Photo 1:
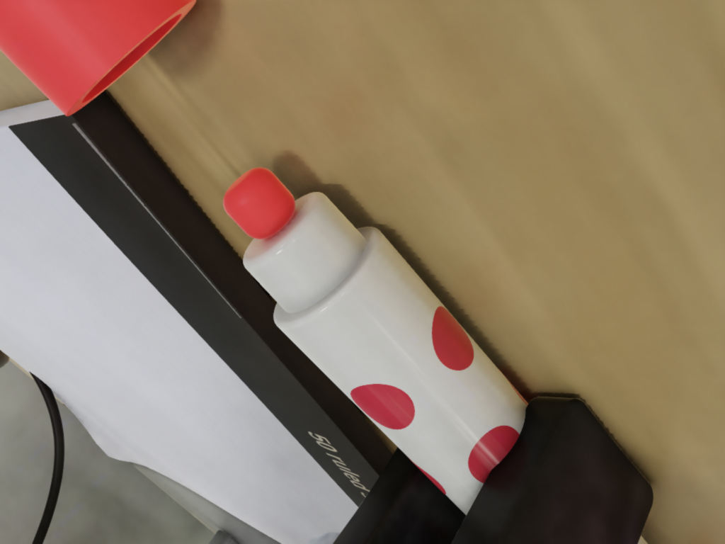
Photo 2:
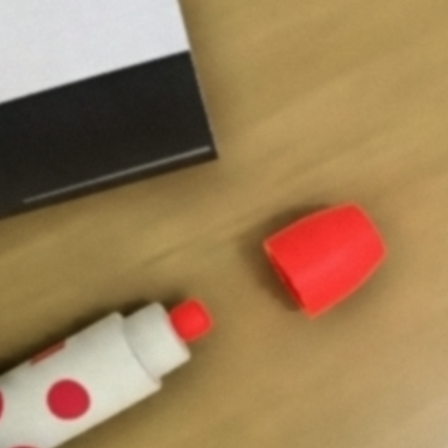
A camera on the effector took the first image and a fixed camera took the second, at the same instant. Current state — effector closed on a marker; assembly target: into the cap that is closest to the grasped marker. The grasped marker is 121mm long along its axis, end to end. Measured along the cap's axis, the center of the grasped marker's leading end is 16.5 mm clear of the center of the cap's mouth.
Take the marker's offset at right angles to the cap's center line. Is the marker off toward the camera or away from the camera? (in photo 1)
away from the camera
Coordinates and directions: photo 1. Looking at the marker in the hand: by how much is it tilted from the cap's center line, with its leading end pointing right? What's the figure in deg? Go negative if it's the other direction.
0
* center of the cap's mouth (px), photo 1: (132, 58)
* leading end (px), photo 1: (238, 180)
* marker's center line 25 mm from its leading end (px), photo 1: (375, 328)
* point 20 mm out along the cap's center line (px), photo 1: (266, 204)
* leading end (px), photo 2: (205, 311)
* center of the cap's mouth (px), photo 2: (287, 280)
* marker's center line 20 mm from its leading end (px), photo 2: (117, 362)
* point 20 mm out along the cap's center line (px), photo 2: (197, 333)
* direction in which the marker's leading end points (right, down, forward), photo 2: [0.84, -0.48, 0.27]
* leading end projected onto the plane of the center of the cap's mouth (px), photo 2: (278, 267)
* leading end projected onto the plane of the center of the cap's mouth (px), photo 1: (129, 63)
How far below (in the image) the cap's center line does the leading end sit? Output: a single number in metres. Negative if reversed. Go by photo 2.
-0.0029
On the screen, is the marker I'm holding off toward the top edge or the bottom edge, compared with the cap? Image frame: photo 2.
top
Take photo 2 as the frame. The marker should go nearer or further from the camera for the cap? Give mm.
Nearer, 1.2 mm.
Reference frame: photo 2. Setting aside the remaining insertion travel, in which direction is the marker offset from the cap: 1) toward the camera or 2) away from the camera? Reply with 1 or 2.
2
